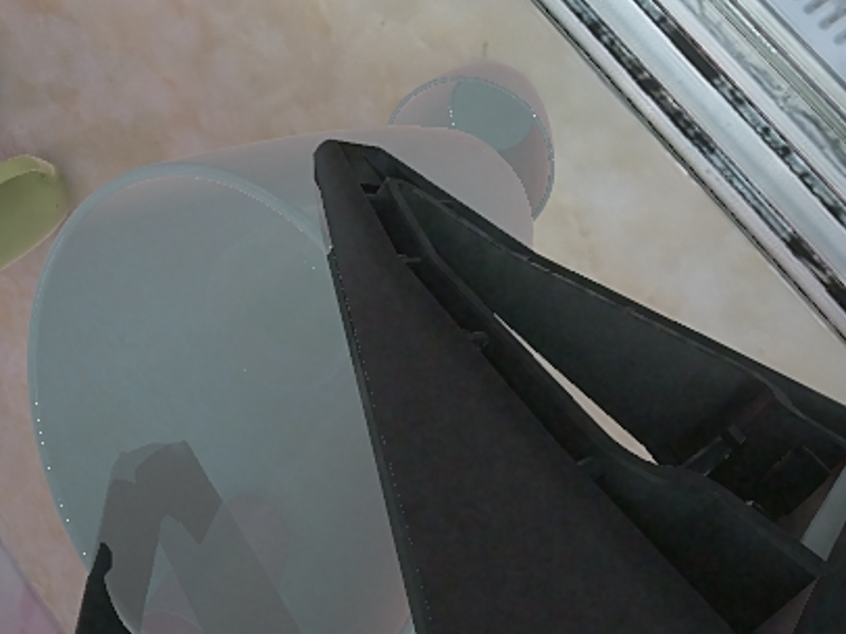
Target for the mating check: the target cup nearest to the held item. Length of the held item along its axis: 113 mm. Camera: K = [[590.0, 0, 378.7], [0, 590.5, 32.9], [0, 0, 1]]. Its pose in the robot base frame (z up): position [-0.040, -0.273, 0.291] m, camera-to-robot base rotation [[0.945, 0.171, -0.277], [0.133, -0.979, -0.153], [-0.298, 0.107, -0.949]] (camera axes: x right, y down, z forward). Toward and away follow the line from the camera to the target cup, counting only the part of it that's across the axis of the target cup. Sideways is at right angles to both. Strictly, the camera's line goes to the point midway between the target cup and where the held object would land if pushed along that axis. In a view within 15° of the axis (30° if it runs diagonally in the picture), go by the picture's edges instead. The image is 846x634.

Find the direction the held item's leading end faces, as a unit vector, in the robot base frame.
[0.16, -0.08, -0.98]

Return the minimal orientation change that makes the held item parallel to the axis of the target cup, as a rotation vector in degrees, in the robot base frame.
[4, 9, 0]

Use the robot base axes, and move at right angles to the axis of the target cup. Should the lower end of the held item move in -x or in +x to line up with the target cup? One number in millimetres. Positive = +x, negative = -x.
-5

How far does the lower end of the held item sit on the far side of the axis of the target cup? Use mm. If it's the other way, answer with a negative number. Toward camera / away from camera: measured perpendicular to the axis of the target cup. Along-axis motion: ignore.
-11

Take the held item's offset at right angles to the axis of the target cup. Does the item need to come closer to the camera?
No.

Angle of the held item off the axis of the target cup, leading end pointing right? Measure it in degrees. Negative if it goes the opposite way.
10

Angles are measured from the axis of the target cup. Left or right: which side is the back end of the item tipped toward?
Left

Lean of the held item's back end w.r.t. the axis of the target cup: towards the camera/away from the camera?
towards

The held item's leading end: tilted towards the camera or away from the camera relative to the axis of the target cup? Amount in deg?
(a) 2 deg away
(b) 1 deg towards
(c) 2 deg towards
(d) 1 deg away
a

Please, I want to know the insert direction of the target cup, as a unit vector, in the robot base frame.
[0.00, 0.00, -1.00]
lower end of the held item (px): [443, 216]
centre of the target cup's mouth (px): [463, 162]
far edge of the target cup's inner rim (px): [429, 230]
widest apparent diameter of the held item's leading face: 187 px
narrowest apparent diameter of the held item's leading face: 161 px
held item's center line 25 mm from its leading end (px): [414, 241]
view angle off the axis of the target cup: 21 deg
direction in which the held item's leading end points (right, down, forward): [0.43, 0.00, 0.90]

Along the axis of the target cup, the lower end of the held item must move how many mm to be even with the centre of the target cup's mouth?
Hard to tell at this size: probably 73 to 102 mm. A closer look would settle it.
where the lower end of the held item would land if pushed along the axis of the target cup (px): [478, 144]
